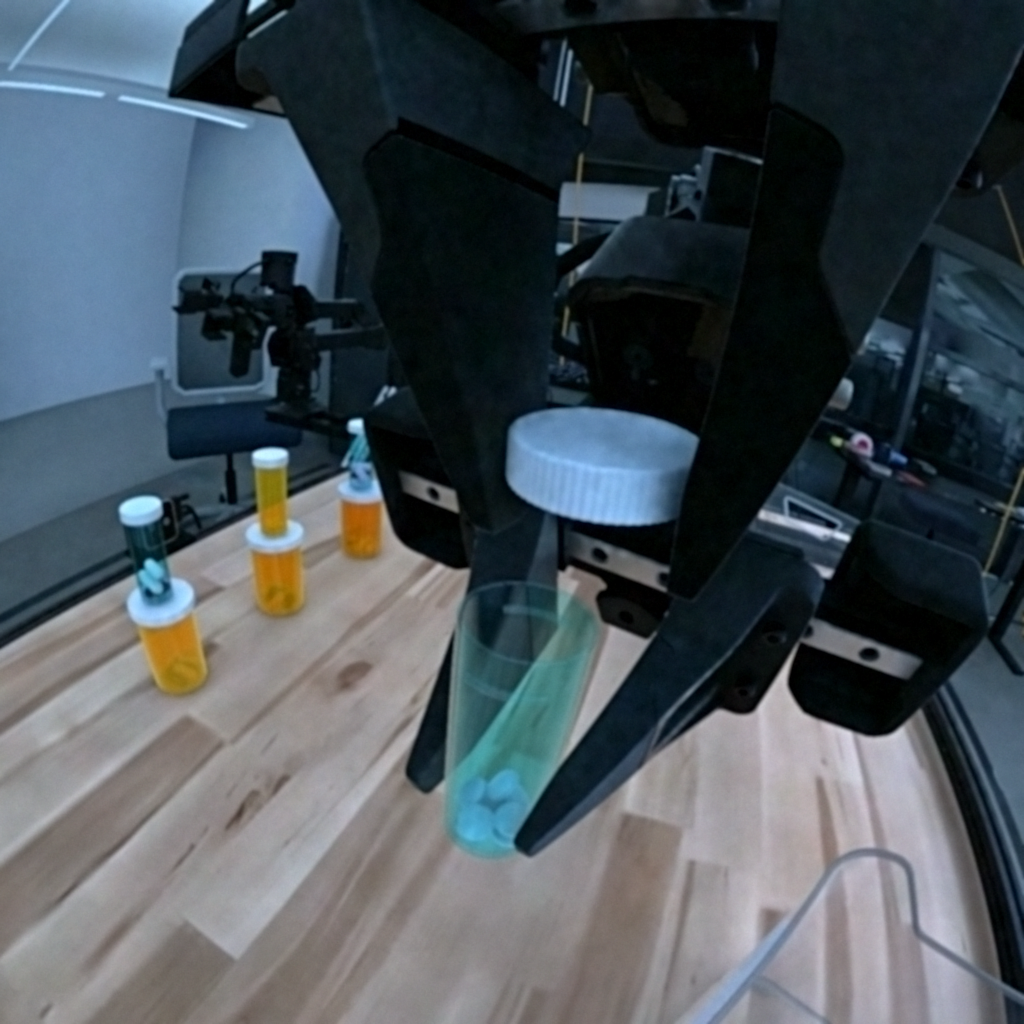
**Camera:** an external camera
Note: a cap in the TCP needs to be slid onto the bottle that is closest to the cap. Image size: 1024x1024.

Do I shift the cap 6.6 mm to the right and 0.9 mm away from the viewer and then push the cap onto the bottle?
Not yet. That move goes the wrong way. Swing the cap's back end 5° to the right and 4° away from the viewer, pivoting on its lower end. Shift the cap 6.6 mm to the left and 0.9 mm away from the viewer. Then push it straight on.
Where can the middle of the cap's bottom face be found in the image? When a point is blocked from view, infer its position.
(603, 480)
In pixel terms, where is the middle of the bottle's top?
(529, 617)
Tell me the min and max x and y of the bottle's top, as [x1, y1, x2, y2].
[456, 579, 600, 664]
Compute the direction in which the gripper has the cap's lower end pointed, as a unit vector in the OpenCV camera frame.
[-0.04, 0.89, 0.45]
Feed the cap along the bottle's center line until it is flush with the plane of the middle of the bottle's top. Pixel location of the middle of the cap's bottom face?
(569, 629)
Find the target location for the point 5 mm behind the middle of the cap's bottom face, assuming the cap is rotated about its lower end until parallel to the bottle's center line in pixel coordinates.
(611, 444)
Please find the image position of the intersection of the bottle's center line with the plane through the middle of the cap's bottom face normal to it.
(556, 468)
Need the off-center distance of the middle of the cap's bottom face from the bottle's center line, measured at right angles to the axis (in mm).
6.7
